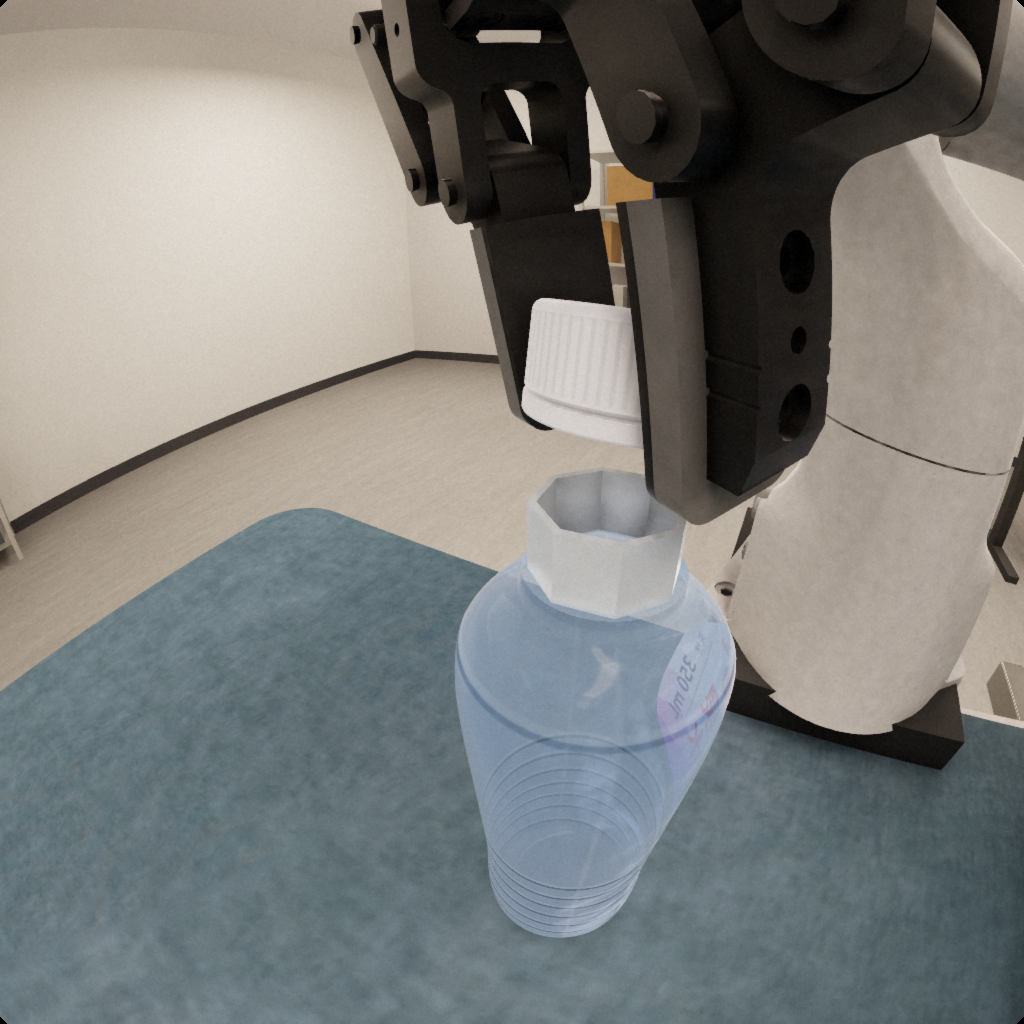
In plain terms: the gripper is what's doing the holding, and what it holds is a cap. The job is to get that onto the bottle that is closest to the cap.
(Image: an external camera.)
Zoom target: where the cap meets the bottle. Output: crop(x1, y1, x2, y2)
crop(460, 270, 820, 630)
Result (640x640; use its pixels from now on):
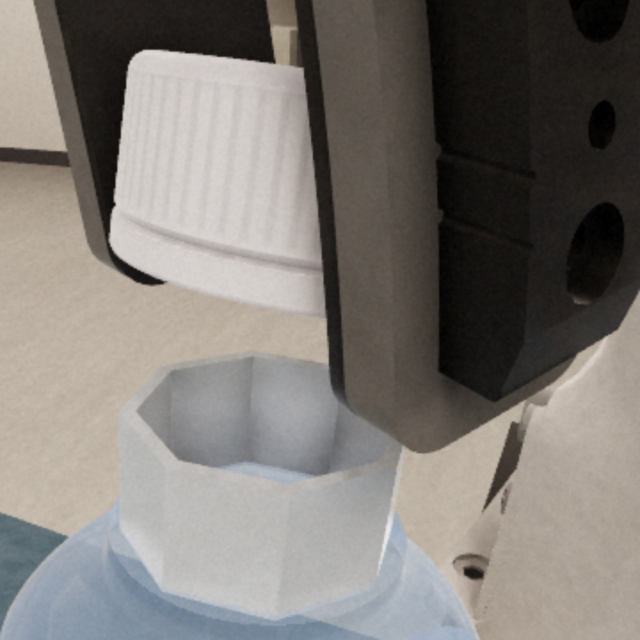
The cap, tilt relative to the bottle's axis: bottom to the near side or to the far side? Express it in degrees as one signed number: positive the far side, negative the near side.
-5.3
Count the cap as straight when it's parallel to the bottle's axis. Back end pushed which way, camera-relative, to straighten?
Toward the camera.
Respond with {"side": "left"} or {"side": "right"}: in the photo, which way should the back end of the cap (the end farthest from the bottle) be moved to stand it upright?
{"side": "left"}
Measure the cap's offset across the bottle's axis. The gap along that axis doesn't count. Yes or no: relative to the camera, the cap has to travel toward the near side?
Yes
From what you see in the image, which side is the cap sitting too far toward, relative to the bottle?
The right
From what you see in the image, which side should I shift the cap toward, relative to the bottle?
The left
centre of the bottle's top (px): (268, 411)
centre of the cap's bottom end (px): (296, 264)
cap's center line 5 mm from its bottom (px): (305, 208)
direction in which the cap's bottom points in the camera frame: [-0.08, 0.90, 0.42]
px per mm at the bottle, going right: 10.8
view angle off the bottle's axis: 62.5 degrees
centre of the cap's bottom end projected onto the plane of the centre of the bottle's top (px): (285, 404)
